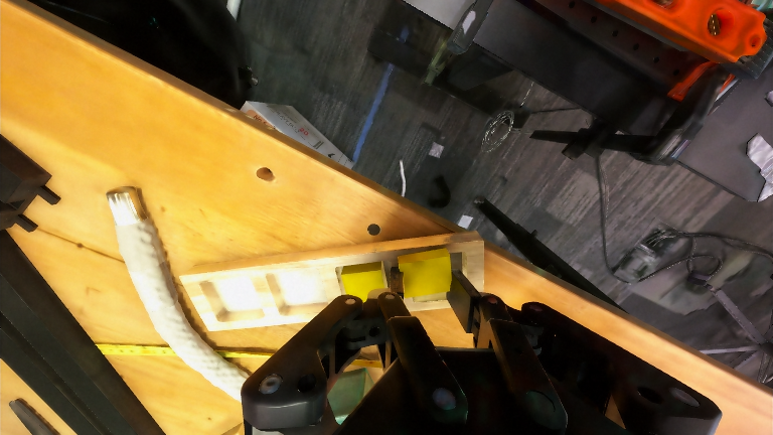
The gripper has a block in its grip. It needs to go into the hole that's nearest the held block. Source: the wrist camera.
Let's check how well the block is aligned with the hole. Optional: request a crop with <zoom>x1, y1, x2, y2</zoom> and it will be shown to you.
<zoom>320, 180, 500, 360</zoom>
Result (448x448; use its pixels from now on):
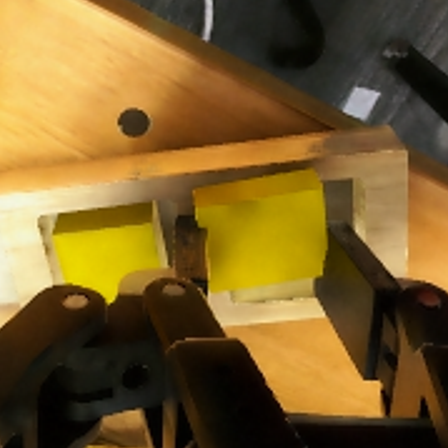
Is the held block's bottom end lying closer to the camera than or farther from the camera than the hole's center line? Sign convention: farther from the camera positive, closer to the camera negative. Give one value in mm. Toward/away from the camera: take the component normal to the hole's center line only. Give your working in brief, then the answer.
Leading end at [258, 220], hole at [293, 243]
Gap along the axis ≈ 3.6 mm
Pushed straight in, it lands at [257, 213]
Its miss has a component of 37.7 px closer to the camera
Scale that way ≈ 3.05 px/mm
Offset = 37.7 / 3.05 = 12.4 mm
=> -12.4
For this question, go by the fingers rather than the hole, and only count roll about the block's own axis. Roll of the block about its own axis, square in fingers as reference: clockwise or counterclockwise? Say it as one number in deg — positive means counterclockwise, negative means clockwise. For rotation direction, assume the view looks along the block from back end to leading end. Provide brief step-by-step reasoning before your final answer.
Across its leading end, its midline runs from [199, 230] to [318, 210]
Square in the fingers, that would run from [198, 217] to [318, 222]
So it's rolled about 14° counterclockwise
=> 14
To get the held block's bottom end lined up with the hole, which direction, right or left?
right
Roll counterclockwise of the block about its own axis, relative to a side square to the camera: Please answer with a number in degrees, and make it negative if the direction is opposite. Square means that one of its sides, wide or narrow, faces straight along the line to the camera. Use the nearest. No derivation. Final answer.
-5
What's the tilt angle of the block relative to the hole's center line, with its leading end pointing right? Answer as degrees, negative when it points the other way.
-2
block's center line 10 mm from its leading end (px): [264, 241]
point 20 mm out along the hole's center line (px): [307, 291]
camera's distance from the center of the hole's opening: 18.0 cm
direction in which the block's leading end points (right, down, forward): [0.00, -0.34, 0.94]
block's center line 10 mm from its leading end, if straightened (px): [263, 242]
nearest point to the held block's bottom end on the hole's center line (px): [295, 251]
